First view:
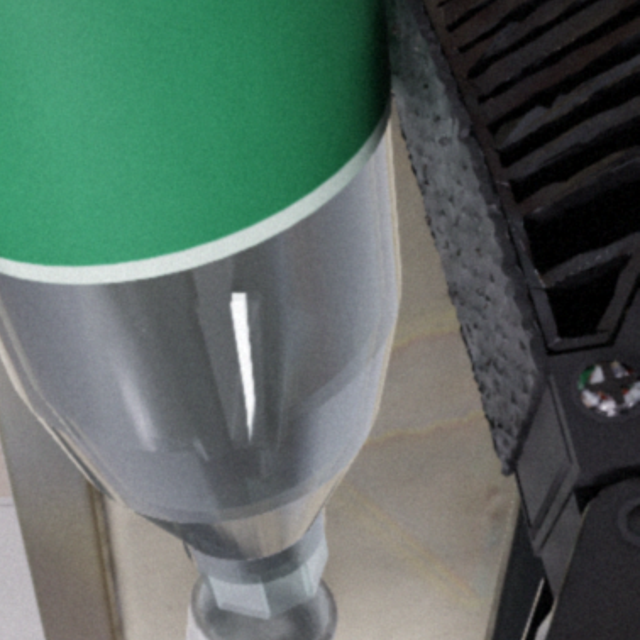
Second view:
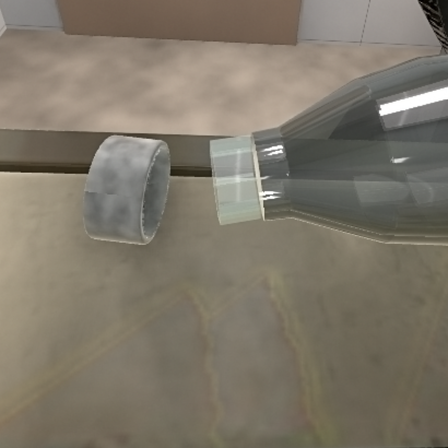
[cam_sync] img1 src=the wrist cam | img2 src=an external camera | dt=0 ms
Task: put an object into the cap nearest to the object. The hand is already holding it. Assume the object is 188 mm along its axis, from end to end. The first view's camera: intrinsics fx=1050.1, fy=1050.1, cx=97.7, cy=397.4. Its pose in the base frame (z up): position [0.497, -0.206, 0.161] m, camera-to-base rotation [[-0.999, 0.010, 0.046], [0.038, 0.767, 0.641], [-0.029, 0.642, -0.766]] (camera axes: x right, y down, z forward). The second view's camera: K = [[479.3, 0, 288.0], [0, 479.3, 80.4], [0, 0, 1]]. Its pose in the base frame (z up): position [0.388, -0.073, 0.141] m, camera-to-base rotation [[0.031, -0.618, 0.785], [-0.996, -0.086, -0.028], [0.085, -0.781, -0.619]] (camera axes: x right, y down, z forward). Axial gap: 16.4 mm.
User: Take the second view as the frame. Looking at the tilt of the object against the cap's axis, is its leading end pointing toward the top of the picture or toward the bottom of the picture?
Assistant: Down
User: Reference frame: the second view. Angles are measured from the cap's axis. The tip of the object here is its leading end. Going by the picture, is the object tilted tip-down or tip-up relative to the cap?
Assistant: tip-down
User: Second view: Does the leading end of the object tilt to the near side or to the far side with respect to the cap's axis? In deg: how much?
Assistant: 5 degrees to the near side
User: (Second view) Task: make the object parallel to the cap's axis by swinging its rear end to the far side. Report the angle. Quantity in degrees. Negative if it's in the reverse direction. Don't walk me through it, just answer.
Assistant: -5
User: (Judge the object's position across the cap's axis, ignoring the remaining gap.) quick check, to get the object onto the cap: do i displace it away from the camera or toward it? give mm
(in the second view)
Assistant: away from the camera, 2 mm
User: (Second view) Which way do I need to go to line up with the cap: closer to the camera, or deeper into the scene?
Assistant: Deeper into the scene.
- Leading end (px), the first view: (262, 563)
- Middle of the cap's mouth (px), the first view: (263, 603)
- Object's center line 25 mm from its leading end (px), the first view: (240, 477)
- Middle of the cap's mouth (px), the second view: (156, 191)
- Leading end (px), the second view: (215, 182)
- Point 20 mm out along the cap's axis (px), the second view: (226, 199)
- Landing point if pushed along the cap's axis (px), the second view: (157, 176)
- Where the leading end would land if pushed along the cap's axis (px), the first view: (253, 619)
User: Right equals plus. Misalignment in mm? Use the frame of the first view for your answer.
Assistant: -1 mm
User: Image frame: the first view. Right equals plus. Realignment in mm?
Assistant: 1 mm
